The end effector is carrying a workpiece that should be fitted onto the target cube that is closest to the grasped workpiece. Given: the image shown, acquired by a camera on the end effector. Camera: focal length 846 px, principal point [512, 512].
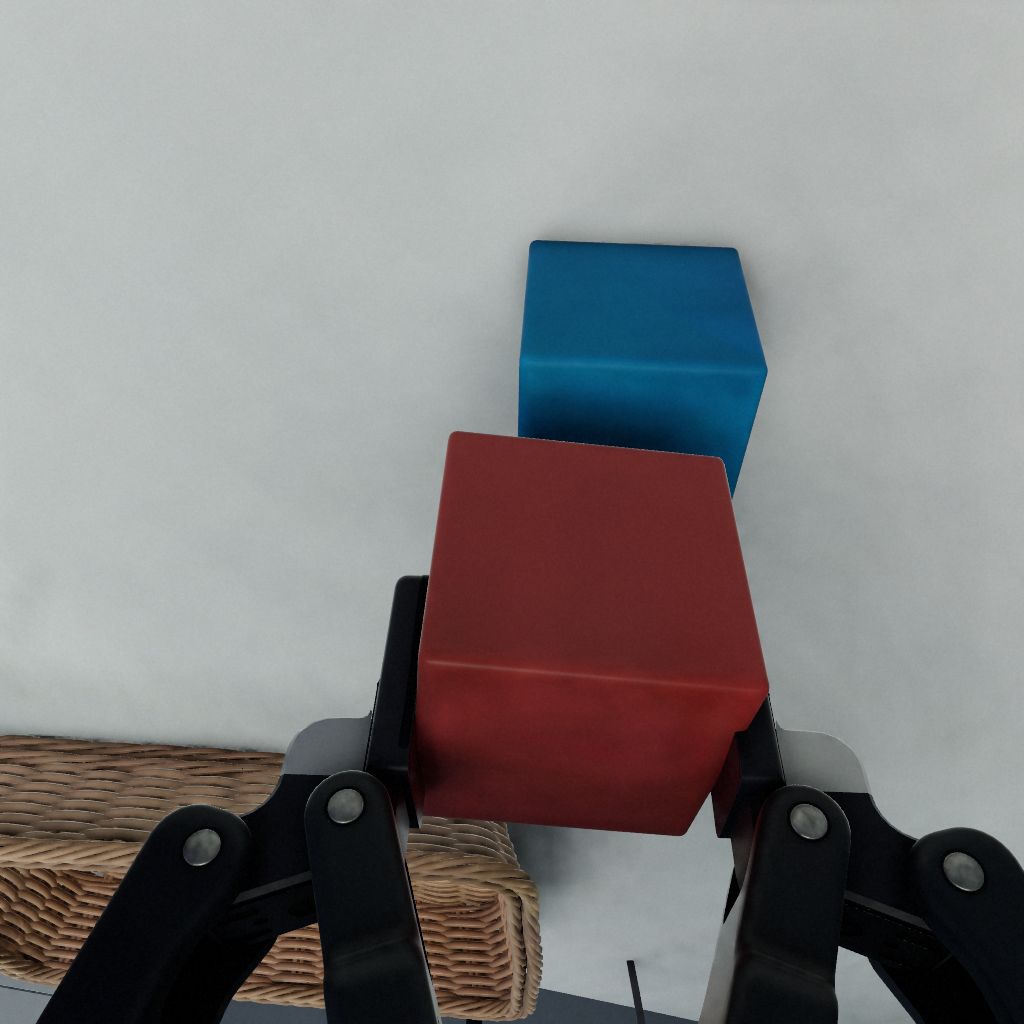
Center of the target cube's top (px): [630, 457]
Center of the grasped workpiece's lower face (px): [567, 533]
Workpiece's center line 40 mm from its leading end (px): [570, 711]
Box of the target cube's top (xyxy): [515, 359, 771, 538]
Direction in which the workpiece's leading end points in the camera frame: [0.04, -0.72, 0.70]
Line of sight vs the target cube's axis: 42 deg
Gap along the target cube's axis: 25 mm
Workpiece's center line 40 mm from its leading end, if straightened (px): [565, 711]
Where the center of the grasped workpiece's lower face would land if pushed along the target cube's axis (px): [569, 450]

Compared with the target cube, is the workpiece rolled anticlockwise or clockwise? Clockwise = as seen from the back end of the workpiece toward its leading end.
Clockwise

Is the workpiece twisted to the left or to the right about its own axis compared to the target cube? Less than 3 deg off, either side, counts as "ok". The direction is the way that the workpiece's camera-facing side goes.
Right

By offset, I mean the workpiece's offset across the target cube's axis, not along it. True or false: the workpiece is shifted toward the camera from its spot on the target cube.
True

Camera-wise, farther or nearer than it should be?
Nearer

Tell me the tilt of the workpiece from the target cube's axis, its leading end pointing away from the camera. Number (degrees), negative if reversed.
0

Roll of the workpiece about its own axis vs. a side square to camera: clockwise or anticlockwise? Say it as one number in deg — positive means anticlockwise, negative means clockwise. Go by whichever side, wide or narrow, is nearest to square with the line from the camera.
-9
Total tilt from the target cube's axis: 1 deg
